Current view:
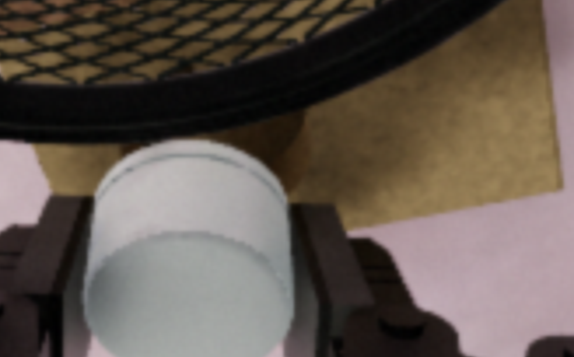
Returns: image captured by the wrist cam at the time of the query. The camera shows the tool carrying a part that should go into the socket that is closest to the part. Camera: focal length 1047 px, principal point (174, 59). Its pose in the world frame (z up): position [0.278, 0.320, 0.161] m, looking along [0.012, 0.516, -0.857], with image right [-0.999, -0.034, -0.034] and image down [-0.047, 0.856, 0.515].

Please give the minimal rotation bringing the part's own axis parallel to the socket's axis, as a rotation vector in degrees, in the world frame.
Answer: [2, 0, 0]
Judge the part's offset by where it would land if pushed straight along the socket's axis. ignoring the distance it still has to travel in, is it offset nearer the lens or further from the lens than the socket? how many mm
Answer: further from the lens, 6 mm
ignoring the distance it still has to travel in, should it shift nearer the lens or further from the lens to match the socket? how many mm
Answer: nearer the lens, 6 mm
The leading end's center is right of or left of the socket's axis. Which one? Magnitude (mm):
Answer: Left, 4 mm
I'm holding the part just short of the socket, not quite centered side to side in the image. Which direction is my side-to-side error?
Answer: Leftward.
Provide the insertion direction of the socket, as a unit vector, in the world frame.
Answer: [0.00, 0.00, -1.00]
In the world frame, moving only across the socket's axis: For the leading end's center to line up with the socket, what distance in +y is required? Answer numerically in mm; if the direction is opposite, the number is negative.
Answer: -6
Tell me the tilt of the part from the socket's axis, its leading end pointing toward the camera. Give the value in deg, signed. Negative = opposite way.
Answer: 2.1
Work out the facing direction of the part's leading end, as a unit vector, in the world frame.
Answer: [0.00, -0.04, -1.00]
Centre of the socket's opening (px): (215, 145)
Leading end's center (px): (190, 217)
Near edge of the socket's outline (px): (218, 63)
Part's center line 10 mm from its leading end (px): (189, 264)
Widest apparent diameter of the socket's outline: 193 px
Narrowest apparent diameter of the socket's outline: 157 px
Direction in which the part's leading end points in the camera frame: [0.03, -0.55, 0.84]
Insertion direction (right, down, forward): [0.03, -0.51, 0.86]
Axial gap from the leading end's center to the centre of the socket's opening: 11 mm
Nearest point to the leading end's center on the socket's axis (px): (215, 187)
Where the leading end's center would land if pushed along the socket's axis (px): (192, 174)
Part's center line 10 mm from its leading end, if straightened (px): (189, 262)
